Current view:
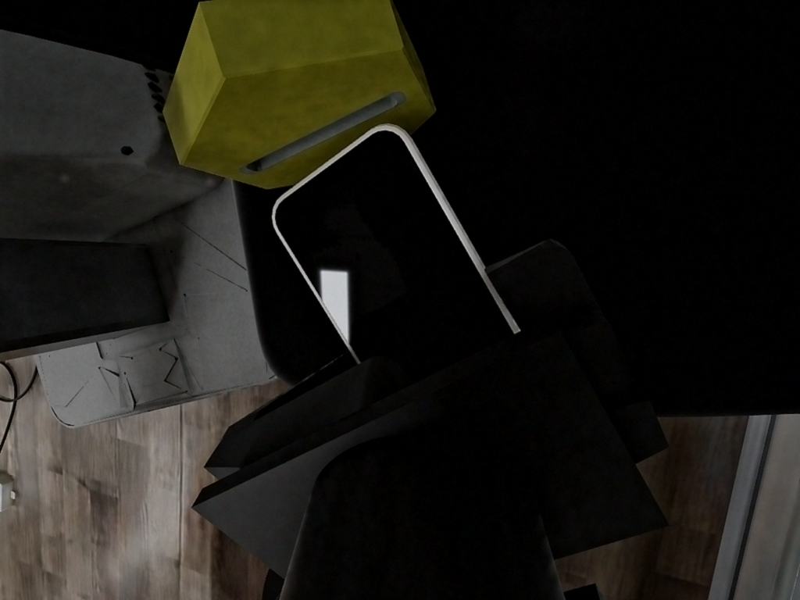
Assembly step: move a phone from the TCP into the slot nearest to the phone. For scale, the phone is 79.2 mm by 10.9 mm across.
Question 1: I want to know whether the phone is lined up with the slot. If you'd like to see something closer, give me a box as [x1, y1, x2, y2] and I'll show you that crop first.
[130, 70, 590, 530]
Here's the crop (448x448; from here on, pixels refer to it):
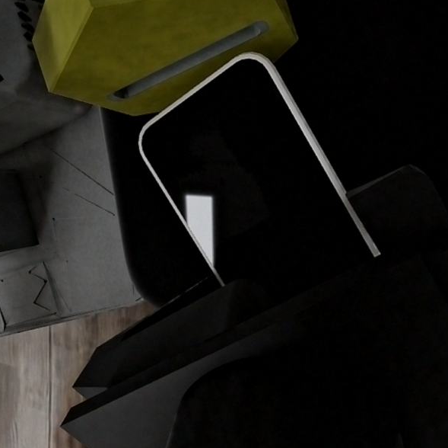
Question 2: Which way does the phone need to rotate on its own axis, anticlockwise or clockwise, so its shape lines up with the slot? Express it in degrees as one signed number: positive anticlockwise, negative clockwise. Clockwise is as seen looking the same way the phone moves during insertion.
+1
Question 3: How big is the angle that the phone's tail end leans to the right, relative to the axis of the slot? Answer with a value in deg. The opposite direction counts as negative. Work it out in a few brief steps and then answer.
Leading end at (191, 91)
50 mm back along its center line: (245, 181)
If it were straight, that would be at (223, 190)
The difference has a component of 24.0 px to the right
At about 2.04 px/mm, that's 24.0 / 2.04 = 11.8 mm
Its tail end leans asin(11.8 / 50) = 14° that way, so its leading end points to the left
=> +14
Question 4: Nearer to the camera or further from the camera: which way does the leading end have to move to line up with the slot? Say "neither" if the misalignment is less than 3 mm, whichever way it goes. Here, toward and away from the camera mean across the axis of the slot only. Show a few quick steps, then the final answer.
Leading end at (191, 91), slot at (183, 64)
Gap along the axis ≈ 13.0 mm
Pushed straight in, it lands at (183, 65)
Its miss has a component of 0.3 px further from the camera
Scale that way ≈ 0.96 px/mm
Offset = 0.3 / 0.96 = 0.3 mm
=> neither
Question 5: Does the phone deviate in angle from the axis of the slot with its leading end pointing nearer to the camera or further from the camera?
nearer
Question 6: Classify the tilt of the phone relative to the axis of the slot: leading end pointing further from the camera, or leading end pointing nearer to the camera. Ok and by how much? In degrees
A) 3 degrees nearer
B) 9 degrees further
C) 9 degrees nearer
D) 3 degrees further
A
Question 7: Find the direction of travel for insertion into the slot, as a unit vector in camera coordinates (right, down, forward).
[-0.30, -0.95, -0.02]
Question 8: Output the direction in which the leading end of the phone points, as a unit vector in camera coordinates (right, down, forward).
[-0.51, -0.86, -0.08]
